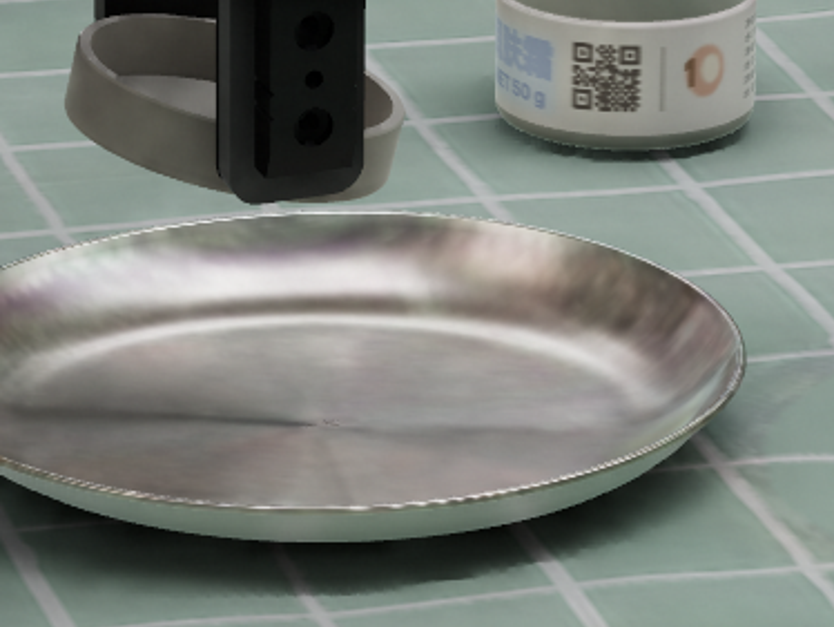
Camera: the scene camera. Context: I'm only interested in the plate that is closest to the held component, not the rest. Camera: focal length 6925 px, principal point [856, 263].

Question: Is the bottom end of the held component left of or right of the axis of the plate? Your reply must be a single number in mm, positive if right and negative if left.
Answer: -14
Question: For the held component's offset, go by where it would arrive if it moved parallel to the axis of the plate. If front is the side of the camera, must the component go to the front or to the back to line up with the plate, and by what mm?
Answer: To the back, 5 mm.
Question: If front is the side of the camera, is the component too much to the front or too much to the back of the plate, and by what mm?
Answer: Too much to the front, 5 mm.
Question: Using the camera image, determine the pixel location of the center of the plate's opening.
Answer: [314, 358]
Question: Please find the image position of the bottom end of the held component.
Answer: [226, 141]
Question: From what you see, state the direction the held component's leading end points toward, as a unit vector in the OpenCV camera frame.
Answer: [-0.25, 0.92, 0.30]
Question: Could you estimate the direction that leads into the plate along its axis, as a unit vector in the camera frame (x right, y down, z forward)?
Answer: [-0.03, 0.95, 0.32]
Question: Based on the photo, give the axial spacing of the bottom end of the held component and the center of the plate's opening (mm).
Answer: 38 mm
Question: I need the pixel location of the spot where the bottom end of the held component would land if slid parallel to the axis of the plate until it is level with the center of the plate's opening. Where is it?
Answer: [226, 368]
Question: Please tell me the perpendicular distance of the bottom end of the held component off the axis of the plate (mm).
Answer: 15 mm
